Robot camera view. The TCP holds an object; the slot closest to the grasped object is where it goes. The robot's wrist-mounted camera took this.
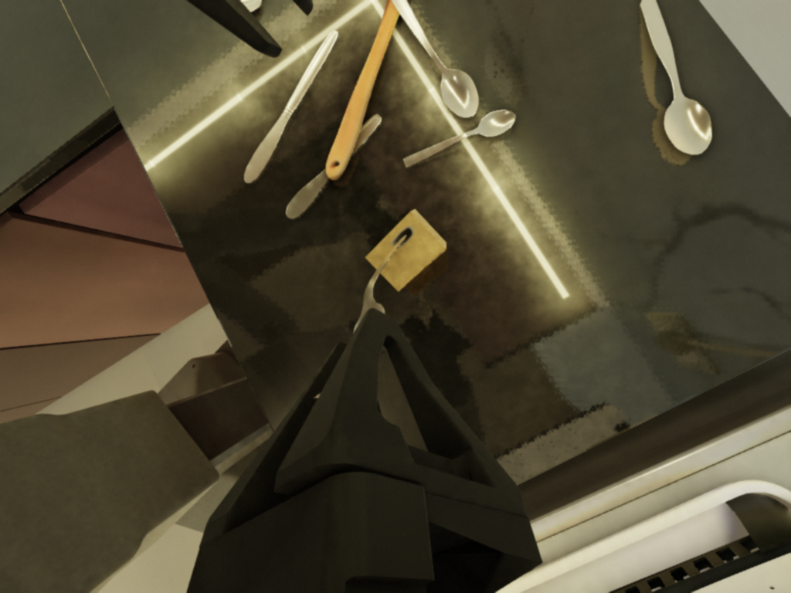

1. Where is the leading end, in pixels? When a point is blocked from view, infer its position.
[402, 238]
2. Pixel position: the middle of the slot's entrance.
[402, 237]
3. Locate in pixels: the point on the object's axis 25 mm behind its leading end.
[396, 248]
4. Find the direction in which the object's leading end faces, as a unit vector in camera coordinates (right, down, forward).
[0.18, -0.45, 0.87]
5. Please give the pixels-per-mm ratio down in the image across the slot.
1.3
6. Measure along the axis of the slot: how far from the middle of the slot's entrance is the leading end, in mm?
Can't tell exactly when looking along the axis: roughly 0 to 19 mm. A look from the side would settle it.
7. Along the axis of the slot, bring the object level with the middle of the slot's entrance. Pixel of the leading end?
[402, 238]
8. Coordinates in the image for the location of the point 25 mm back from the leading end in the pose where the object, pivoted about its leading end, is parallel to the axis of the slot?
[397, 242]
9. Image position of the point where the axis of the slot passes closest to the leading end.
[402, 237]
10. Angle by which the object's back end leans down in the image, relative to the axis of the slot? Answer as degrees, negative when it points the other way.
9.3
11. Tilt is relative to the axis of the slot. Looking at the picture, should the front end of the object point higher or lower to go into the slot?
lower
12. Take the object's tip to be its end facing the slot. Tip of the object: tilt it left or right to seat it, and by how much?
Left by 1.8°
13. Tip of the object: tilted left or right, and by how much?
Right by 1.8°
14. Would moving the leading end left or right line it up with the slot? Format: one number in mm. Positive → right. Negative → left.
0.1
